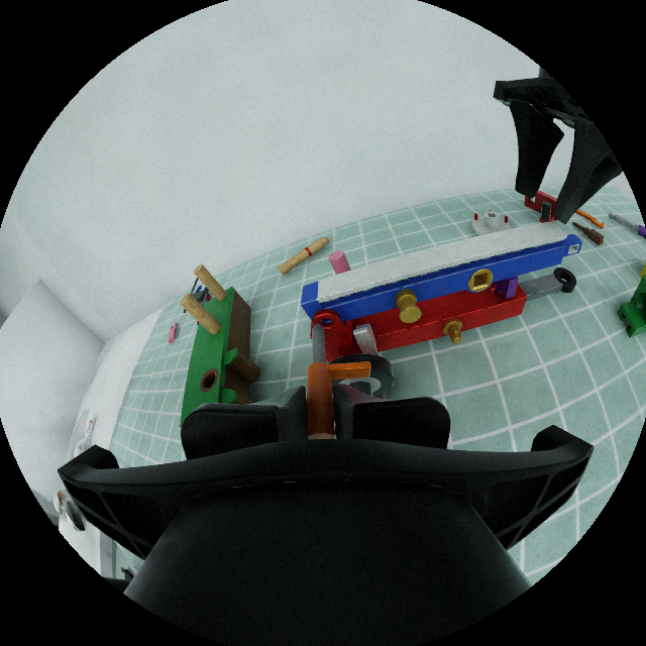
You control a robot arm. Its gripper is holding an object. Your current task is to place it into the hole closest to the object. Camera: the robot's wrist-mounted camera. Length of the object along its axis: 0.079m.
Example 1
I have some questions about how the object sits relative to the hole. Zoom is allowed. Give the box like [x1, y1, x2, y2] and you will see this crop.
[270, 270, 380, 380]
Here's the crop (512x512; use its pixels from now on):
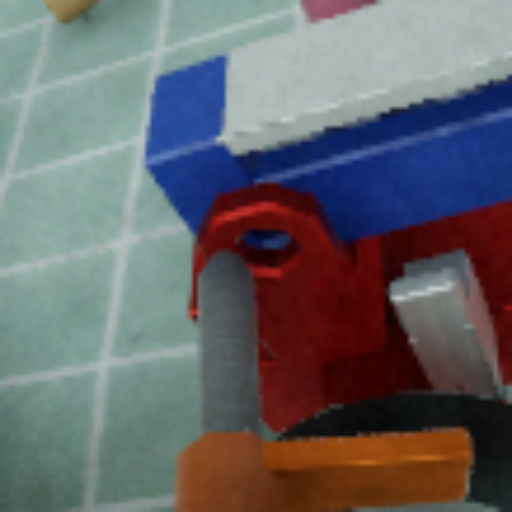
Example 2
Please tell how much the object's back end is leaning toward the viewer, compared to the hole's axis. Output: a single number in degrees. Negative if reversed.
8
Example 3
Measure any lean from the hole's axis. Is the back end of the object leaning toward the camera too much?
Yes
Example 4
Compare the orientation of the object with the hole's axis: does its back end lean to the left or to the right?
right
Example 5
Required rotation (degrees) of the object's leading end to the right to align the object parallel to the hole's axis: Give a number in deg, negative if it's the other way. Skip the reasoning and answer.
3
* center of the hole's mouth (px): (266,253)
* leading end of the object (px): (226,261)
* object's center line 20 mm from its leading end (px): (228,361)
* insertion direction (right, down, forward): [0.03, -0.76, 0.65]
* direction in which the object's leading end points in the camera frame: [-0.03, -0.66, 0.75]
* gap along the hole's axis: 2 mm
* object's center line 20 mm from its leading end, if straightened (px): (219,373)
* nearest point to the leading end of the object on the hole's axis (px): (265,261)
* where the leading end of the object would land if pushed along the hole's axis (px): (226,253)
